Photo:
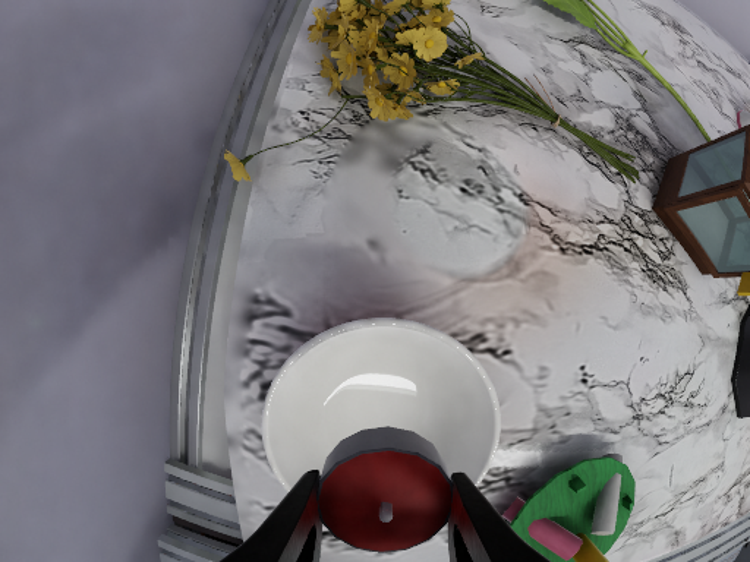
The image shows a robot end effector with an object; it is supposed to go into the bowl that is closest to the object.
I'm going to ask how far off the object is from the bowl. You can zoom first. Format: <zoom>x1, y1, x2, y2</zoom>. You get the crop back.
<zoom>130, 122, 570, 562</zoom>
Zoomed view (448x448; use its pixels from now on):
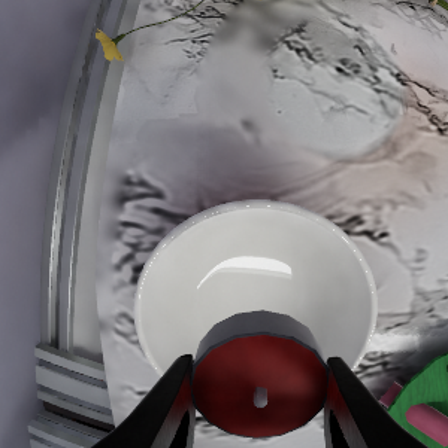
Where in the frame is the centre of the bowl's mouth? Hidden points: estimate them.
(257, 324)
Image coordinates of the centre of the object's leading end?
(258, 365)
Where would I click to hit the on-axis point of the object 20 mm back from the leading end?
(260, 404)
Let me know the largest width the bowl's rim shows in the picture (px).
233 px
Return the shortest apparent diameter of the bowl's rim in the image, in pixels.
205 px
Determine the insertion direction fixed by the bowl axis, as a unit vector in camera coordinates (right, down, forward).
[-0.02, 0.02, 1.00]
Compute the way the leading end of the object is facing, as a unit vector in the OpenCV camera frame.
[0.00, 0.01, 1.00]
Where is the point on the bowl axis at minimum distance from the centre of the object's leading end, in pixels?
(264, 398)
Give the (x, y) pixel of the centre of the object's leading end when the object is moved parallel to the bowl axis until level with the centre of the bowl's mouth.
(253, 298)
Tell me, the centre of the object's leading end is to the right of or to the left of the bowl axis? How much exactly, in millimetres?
left, 1 mm
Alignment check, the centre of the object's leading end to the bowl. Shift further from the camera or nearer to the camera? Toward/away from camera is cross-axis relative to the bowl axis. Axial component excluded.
further
